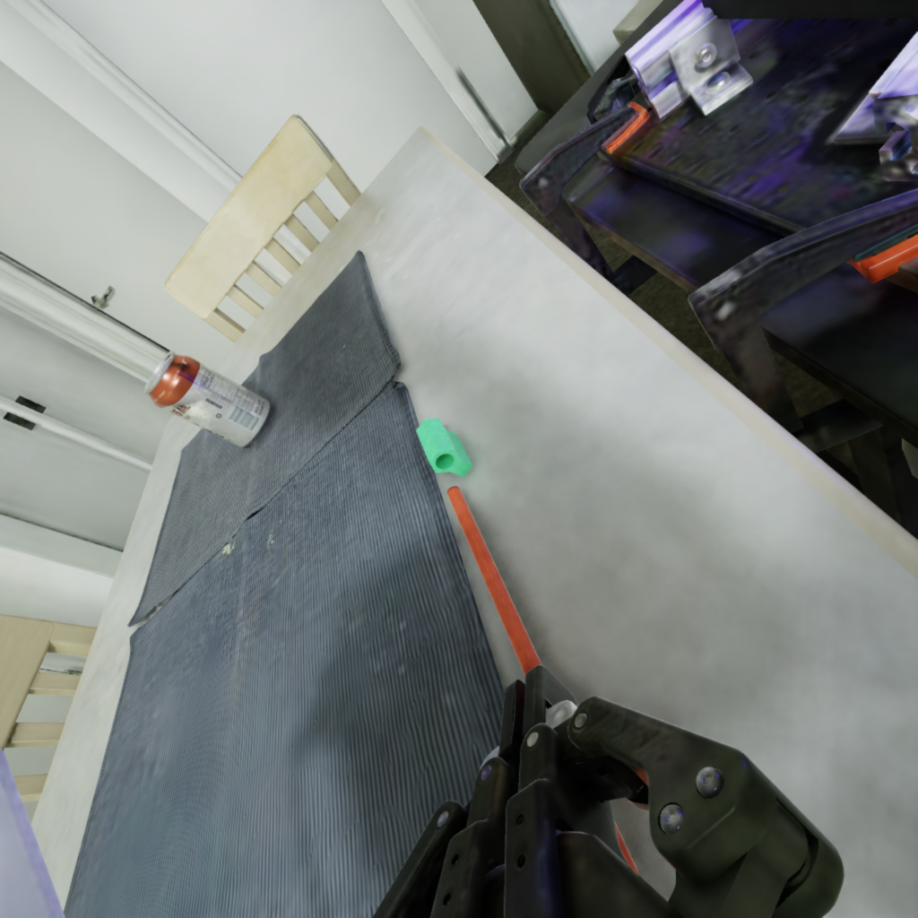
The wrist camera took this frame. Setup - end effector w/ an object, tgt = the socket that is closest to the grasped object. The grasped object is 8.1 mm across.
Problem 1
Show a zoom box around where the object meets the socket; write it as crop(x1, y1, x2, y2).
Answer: crop(400, 450, 500, 550)
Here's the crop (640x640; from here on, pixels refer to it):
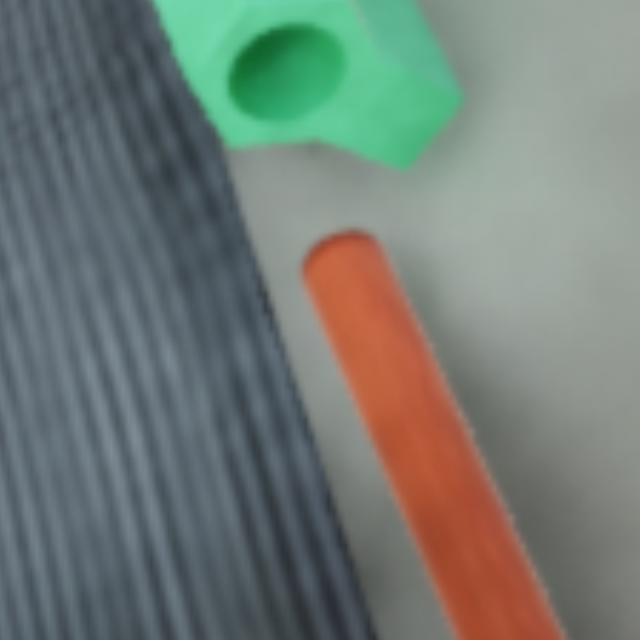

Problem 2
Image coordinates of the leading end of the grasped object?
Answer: [341, 261]

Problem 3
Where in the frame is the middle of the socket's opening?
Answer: [287, 73]

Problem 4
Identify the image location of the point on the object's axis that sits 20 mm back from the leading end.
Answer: [408, 411]

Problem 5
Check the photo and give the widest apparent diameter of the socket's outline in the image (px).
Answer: 124

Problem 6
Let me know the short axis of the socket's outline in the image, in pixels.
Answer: 93

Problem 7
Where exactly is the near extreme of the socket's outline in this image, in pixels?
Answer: [268, 30]

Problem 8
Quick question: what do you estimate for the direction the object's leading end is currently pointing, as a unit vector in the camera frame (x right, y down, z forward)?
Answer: [-0.30, -0.60, 0.74]

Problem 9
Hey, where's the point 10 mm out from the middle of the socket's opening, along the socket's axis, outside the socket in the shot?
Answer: [316, 138]

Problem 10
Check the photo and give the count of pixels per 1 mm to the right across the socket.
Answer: 10.5

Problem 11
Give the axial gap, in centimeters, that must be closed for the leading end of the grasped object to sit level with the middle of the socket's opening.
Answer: 2.06 cm

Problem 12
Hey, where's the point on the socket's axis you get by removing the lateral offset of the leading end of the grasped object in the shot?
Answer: [348, 211]

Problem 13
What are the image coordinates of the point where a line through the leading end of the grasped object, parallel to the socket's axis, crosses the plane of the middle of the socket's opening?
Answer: [281, 122]

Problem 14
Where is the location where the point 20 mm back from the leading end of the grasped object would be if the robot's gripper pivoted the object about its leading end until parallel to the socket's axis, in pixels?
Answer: [406, 411]

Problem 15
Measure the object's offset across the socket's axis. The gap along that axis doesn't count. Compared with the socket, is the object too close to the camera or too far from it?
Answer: Too far

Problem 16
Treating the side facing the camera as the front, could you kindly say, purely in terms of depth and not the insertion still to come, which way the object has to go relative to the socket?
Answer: Toward the front

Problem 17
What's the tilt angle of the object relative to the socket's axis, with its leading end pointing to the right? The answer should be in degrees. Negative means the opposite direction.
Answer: 0

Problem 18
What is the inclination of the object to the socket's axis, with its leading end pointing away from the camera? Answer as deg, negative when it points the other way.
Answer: 0
